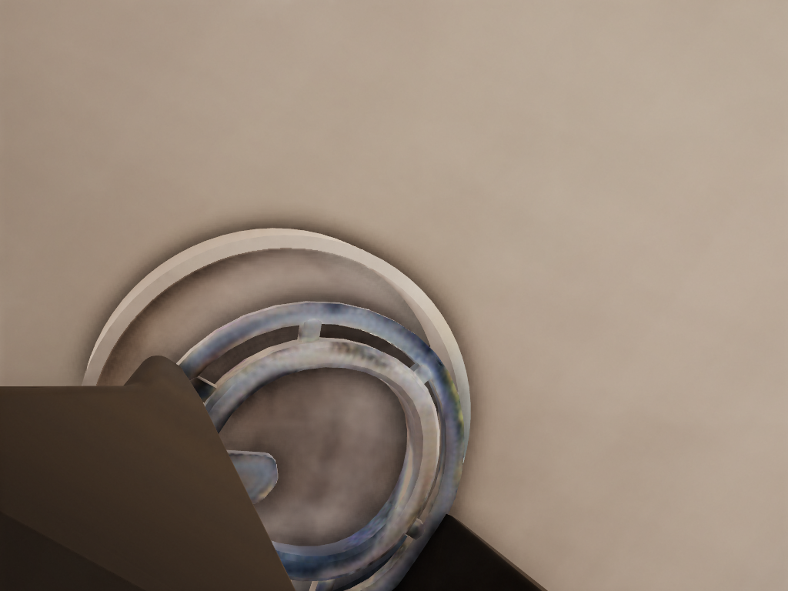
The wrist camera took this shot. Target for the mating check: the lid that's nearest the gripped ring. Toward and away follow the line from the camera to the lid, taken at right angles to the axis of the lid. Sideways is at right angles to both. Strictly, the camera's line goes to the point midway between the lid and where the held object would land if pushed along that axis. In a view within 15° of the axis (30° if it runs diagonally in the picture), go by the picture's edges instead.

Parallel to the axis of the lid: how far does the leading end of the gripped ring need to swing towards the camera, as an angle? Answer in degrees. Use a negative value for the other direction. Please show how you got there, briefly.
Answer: Leading end at (306,466)
10 mm back along its center line: (328,492)
If it were straight, that would be at (323,501)
The difference has a component of 5.5 px nearer to the camera
At about 8.53 px/mm, that's 5.5 / 8.53 = 0.6 mm
Its back end leans asin(0.6 / 10) = 3° that way, so its leading end points further from the camera
Final answer: 3
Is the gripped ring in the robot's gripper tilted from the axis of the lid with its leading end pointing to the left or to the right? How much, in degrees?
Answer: 5° left
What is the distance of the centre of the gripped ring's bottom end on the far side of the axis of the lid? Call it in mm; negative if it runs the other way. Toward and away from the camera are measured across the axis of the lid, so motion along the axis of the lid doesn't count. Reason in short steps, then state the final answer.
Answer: Leading end at (306,466), lid at (283,432)
Gap along the axis ≈ 3.8 mm
Pushed straight in, it lands at (300,455)
Its miss has a component of 27.6 px further from the camera
Scale that way ≈ 7.72 px/mm
Offset = 27.6 / 7.72 = 3.6 mm
Final answer: 3.6
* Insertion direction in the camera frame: [-0.27, -0.19, 0.94]
